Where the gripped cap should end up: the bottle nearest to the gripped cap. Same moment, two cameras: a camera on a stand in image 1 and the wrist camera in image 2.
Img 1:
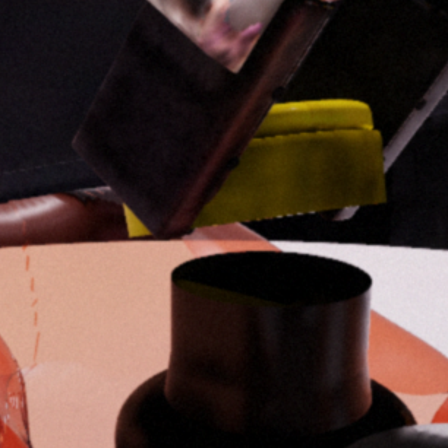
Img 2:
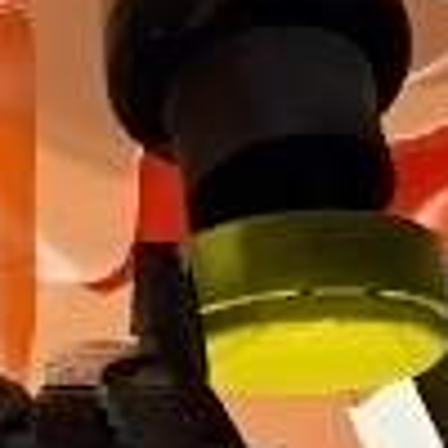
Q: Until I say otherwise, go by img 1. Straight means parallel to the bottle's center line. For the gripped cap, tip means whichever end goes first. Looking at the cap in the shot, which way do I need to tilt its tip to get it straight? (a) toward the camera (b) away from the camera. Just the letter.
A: b
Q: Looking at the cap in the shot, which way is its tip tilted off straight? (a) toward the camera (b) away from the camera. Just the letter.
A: a
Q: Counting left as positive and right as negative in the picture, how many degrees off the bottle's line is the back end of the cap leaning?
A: 9.0°
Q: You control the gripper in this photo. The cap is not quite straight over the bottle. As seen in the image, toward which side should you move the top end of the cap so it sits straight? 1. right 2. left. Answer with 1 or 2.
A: 1
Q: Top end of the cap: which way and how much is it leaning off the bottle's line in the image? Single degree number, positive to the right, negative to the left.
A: -9.0°
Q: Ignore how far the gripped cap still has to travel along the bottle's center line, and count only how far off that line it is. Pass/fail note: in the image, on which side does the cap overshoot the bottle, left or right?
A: Left
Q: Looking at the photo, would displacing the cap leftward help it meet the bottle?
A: No
